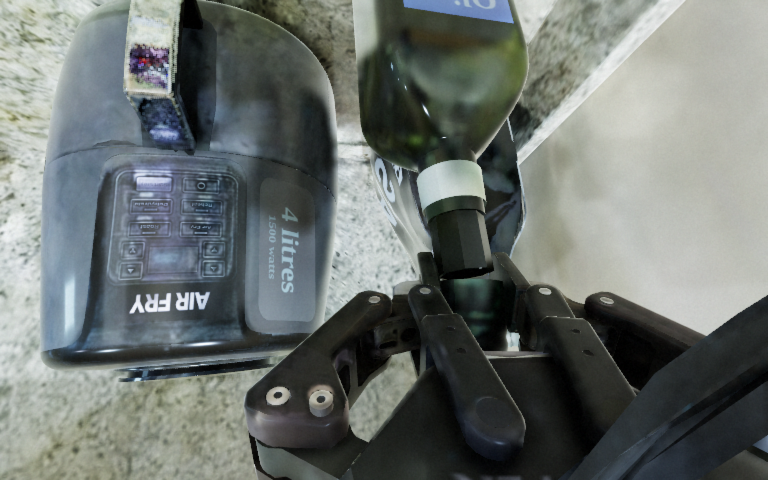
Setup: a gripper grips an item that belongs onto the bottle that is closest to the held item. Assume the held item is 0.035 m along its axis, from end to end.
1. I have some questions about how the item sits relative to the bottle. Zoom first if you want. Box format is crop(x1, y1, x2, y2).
crop(400, 230, 510, 340)
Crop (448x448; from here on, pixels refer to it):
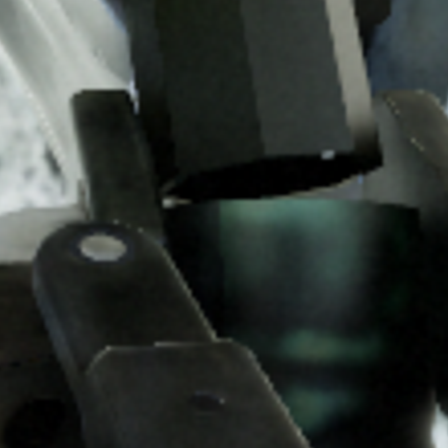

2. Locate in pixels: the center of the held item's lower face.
[273, 215]

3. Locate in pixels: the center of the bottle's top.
[264, 180]

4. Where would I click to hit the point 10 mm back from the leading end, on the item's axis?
[277, 308]

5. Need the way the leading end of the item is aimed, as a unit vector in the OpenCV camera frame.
[0.01, -0.97, 0.24]

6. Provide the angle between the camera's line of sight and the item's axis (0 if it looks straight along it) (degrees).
84

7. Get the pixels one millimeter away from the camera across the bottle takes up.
1.8

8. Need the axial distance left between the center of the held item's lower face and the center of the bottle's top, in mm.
4.0

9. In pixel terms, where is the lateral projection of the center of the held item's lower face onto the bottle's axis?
[270, 216]

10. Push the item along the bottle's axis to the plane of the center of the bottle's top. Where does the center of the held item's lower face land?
[267, 179]

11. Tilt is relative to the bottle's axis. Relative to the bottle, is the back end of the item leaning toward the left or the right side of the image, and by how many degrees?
Toward the left side, 7 degrees

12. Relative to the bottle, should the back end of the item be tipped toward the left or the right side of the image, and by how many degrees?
Toward the right side, 7 degrees

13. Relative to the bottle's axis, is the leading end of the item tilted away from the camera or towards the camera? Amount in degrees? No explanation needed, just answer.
3° towards

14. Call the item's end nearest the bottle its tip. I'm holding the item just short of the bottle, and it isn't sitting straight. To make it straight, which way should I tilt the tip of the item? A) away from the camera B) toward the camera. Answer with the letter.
A

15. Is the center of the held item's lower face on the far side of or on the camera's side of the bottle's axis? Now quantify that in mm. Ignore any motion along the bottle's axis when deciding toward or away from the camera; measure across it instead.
Can't tell exactly from this view: somewhere between 9.0 mm to the camera's side and 1.0 mm to the far side. A closer look or another angle would help.
